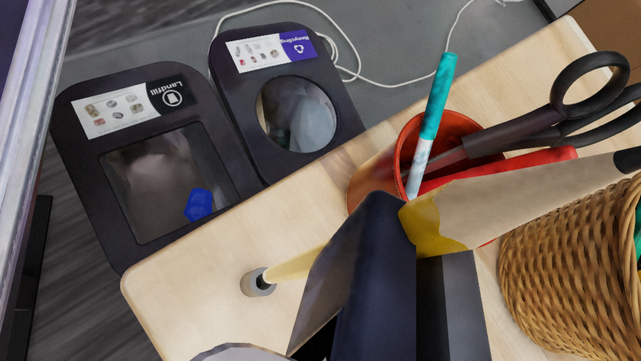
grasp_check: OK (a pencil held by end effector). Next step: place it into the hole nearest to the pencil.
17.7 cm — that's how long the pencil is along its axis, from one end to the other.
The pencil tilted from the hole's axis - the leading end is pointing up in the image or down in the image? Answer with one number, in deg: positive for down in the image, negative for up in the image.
-1
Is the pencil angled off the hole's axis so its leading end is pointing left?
No
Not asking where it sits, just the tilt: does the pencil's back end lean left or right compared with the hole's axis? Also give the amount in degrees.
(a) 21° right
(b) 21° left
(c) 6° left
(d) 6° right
c
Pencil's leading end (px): [270, 275]
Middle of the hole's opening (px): [263, 281]
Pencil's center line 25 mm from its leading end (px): [278, 273]
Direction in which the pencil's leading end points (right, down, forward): [-0.26, 0.28, 0.92]
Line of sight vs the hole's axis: 13°
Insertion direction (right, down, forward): [-0.36, 0.29, 0.88]
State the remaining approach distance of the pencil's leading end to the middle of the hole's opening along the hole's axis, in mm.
Unclear when looking along the axis: probably 22 to 46 mm. A look from the side would settle it.
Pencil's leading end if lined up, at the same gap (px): [279, 277]
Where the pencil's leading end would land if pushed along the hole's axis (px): [255, 279]
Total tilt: 6°
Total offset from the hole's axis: 5 mm
